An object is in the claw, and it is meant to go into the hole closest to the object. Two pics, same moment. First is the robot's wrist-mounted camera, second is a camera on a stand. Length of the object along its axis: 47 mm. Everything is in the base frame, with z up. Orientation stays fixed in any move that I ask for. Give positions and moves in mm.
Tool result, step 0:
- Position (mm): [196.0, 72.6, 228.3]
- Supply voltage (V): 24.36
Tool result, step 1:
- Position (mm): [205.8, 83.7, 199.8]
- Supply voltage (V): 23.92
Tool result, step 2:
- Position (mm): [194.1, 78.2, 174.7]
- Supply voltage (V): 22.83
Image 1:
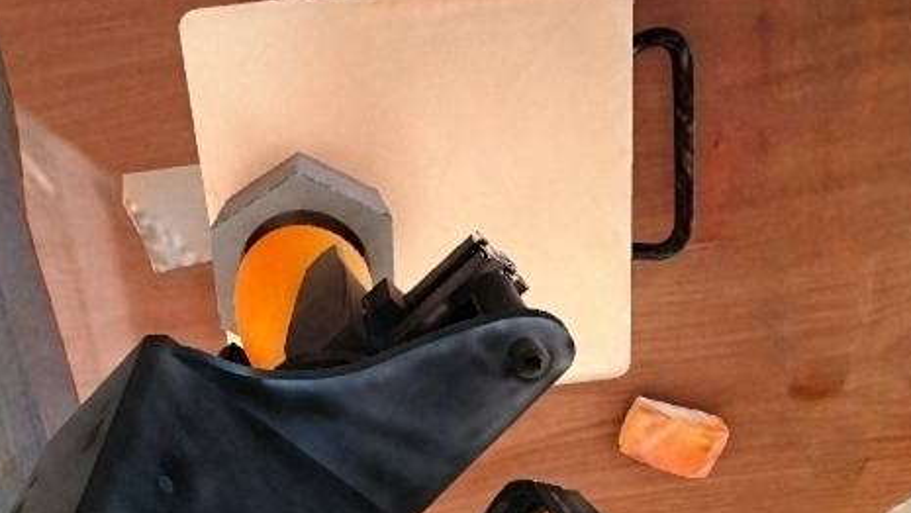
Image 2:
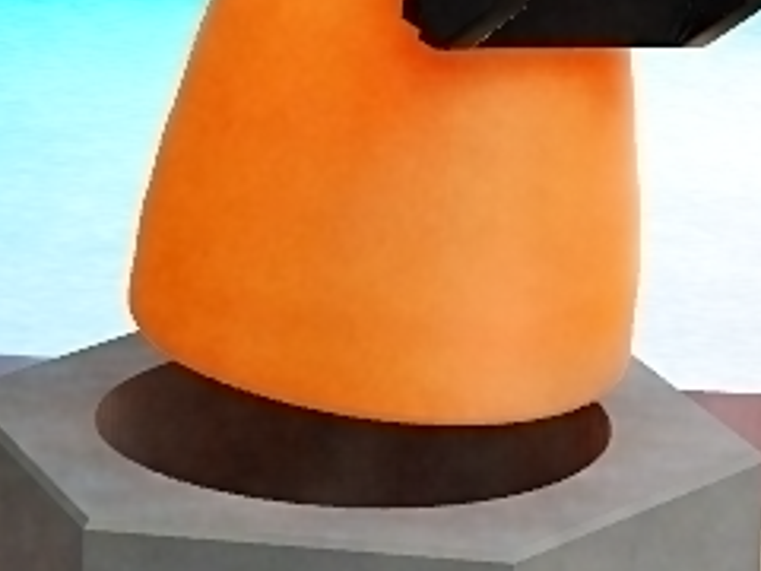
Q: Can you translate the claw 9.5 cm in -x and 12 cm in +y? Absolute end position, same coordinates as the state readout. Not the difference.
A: [99.1, 198.2, 174.7]
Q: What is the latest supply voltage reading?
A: 22.83 V
